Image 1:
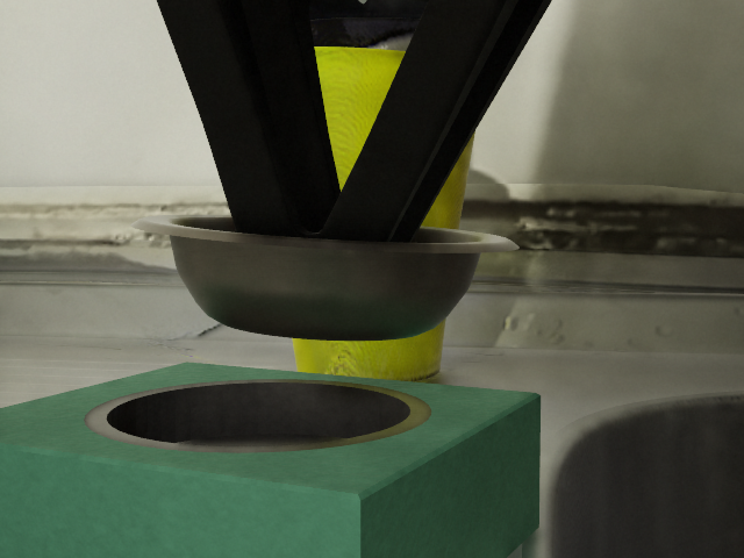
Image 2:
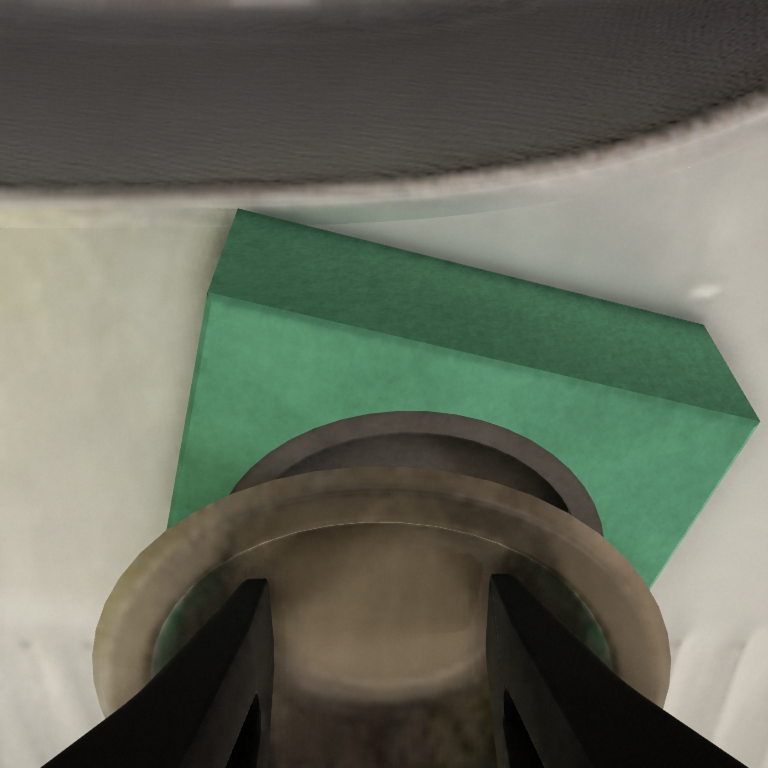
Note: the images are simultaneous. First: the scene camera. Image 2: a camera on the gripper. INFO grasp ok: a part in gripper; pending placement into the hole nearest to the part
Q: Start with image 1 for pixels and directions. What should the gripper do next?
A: Tilt the part's rear end 3 degrees left, pivoting on its leading end. Move the part 11 mm left and 1 mm closer to the camera. Then slide it straight in.
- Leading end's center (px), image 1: [321, 325]
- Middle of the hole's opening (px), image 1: [260, 410]
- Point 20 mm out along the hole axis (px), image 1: [259, 301]
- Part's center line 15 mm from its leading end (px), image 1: [326, 244]
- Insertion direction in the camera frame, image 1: [0.00, 1.00, 0.09]
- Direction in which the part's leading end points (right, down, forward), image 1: [-0.06, 0.99, 0.10]
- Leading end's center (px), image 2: [382, 595]
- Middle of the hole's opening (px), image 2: [407, 566]
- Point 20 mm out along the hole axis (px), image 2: [410, 672]
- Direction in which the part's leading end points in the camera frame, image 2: [0.00, -0.52, 0.86]
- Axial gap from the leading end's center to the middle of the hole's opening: 15 mm
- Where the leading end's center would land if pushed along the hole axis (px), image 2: [382, 518]
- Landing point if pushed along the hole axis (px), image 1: [322, 407]
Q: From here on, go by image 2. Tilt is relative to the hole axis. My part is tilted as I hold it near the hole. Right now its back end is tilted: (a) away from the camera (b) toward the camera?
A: b
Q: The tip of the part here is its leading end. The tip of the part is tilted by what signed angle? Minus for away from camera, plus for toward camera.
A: -4°
